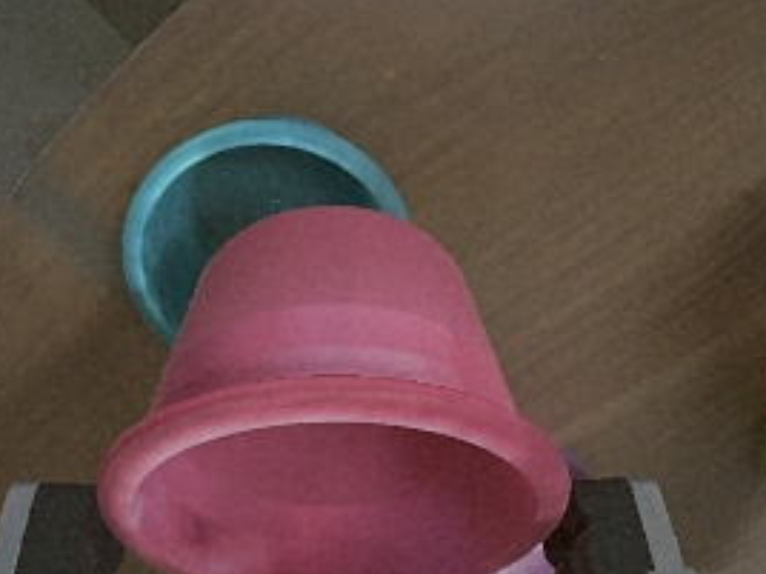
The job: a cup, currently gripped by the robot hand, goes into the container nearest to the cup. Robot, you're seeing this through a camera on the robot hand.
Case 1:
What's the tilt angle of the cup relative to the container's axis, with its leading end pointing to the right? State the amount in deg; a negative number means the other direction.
-1
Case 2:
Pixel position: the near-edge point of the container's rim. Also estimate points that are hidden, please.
[272, 144]
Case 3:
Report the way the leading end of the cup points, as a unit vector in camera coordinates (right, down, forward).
[-0.02, -0.81, 0.59]
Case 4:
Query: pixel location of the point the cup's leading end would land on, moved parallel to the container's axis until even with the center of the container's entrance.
[329, 233]
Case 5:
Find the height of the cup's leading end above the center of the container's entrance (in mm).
36.6 mm
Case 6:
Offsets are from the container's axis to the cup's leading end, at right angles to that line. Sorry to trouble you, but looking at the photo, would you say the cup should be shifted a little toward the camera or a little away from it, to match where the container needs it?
away
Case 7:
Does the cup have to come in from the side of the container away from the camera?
No
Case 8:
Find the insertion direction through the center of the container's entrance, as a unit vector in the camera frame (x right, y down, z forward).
[-0.04, -0.65, 0.76]
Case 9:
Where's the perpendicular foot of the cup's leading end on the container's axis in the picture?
[252, 353]
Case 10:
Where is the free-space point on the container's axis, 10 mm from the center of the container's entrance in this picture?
[262, 287]
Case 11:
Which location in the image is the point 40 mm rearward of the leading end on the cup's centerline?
[333, 500]
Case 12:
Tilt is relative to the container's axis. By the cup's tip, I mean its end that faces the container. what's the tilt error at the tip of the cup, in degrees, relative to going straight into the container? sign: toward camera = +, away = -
+13°
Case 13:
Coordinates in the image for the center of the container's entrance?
[265, 267]
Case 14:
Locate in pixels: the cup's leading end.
[331, 313]
